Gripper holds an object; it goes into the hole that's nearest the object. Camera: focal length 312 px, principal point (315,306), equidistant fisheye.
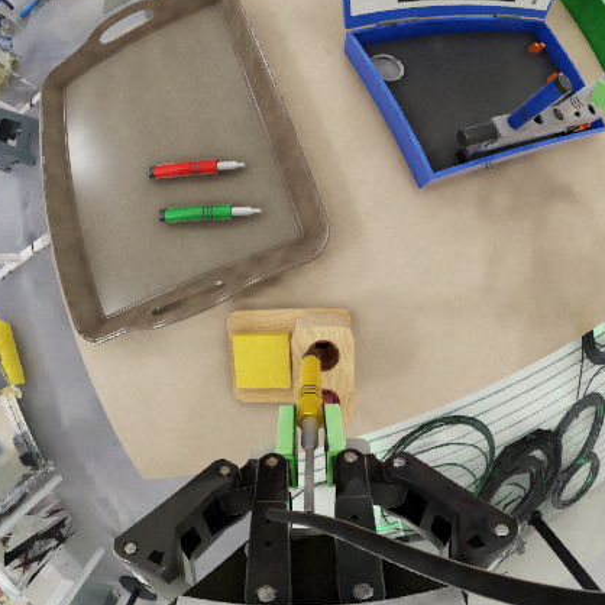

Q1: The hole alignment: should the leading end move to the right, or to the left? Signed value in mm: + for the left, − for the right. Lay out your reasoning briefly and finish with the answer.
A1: Leading end at (310,359), hole at (323,355)
Gap along the axis ≈ 8.5 mm
Pushed straight in, it lands at (310,355)
Its miss has a component of 12.4 px to the left
Scale that way ≈ 1.37 px/mm
Offset = 12.4 / 1.37 = 9.1 mm
Final answer: -9.1

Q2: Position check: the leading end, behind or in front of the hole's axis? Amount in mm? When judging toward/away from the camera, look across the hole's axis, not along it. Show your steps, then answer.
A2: Leading end at (310,359), hole at (323,355)
Gap along the axis ≈ 8.5 mm
Pushed straight in, it lands at (310,355)
Its miss has a component of 0.6 px toward the viewer
Scale that way ≈ 1.31 px/mm
Offset = 0.6 / 1.31 = 0.5 mm
Final answer: 0.5 mm in front

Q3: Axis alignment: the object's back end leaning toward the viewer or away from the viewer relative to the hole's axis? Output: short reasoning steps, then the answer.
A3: If it were straight, the object would be seen about 16° from end-on
It's seen about 25° from end-on
Its back end leans 25 - 16 = 9° away from the viewer, so its leading end points toward the viewer
Final answer: away

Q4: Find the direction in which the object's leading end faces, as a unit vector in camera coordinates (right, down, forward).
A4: [-0.01, -0.27, 0.96]

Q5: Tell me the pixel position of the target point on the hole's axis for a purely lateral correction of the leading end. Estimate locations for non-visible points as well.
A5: (323,359)

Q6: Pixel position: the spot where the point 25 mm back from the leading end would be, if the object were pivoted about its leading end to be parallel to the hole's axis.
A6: (310,370)
